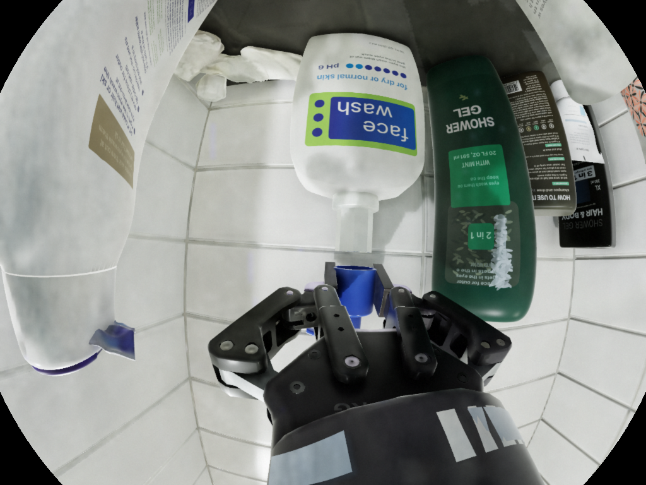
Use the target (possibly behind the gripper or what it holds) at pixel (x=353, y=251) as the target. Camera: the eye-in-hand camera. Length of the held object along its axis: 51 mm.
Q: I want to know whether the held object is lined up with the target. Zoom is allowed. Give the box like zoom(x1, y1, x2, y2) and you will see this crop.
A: zoom(300, 240, 410, 350)
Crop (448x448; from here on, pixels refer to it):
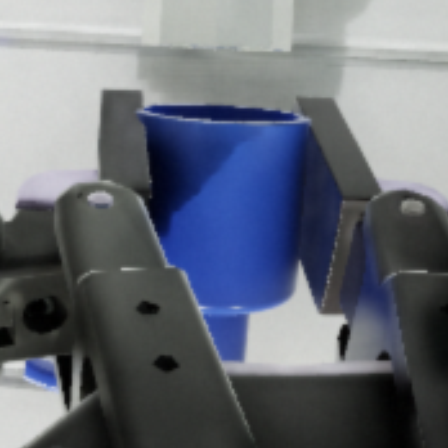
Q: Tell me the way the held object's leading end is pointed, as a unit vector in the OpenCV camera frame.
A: [0.05, -1.00, 0.00]
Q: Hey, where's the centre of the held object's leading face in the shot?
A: [222, 112]
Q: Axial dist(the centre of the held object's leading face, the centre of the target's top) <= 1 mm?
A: no
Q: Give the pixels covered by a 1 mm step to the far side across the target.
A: 0.1
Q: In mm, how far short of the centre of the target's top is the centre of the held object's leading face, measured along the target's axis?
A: 10.8 mm
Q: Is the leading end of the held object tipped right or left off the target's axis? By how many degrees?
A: 0°
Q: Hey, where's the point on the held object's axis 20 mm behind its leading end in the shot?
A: [215, 229]
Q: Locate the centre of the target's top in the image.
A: [216, 47]
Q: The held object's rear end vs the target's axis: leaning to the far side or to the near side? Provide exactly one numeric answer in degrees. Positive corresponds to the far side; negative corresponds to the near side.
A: 3
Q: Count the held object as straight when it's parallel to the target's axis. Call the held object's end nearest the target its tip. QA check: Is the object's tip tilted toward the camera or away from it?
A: The tip is tilted 3° toward the camera.
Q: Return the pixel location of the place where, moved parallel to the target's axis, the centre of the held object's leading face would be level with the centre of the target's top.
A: [226, 48]
